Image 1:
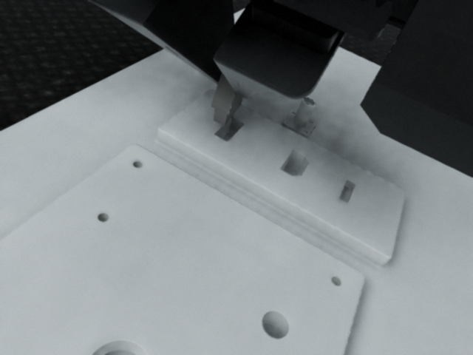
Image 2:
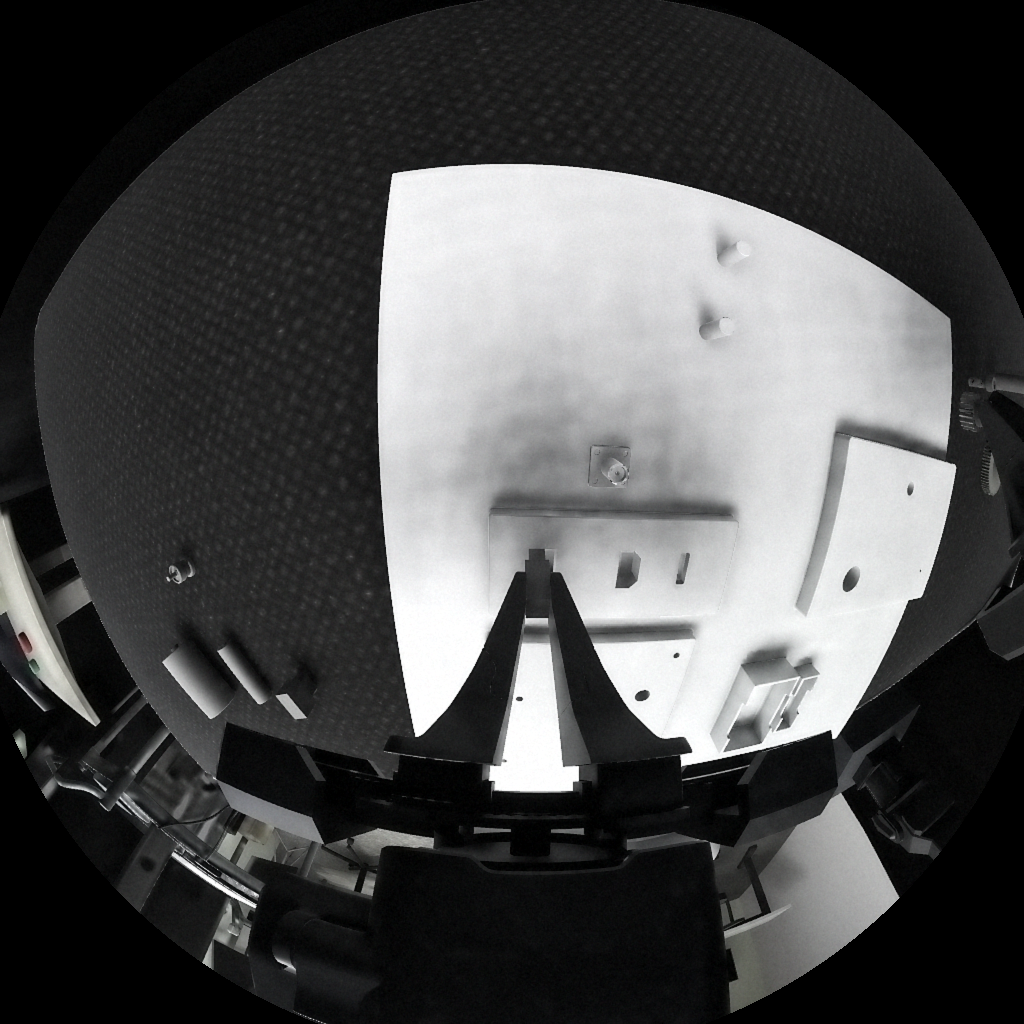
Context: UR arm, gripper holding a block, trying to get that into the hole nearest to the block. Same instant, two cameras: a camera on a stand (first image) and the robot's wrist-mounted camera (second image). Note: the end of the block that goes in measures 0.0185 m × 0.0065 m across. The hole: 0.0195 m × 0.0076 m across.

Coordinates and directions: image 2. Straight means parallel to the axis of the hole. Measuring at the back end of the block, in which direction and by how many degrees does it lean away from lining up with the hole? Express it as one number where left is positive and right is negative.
+2°
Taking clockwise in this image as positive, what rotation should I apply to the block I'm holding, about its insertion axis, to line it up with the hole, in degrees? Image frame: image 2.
+3°
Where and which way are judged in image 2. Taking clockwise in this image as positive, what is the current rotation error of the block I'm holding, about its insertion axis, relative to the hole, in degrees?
-3°
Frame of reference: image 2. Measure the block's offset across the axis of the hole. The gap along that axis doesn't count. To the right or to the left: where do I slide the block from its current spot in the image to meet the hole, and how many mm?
To the right, 4 mm
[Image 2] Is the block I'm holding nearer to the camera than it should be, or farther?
It's nearer than it should be.
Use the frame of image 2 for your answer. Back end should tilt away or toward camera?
toward
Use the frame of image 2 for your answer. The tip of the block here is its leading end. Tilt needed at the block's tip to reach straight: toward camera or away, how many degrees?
Away, 12°
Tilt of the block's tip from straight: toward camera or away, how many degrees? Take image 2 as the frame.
Toward, 12°
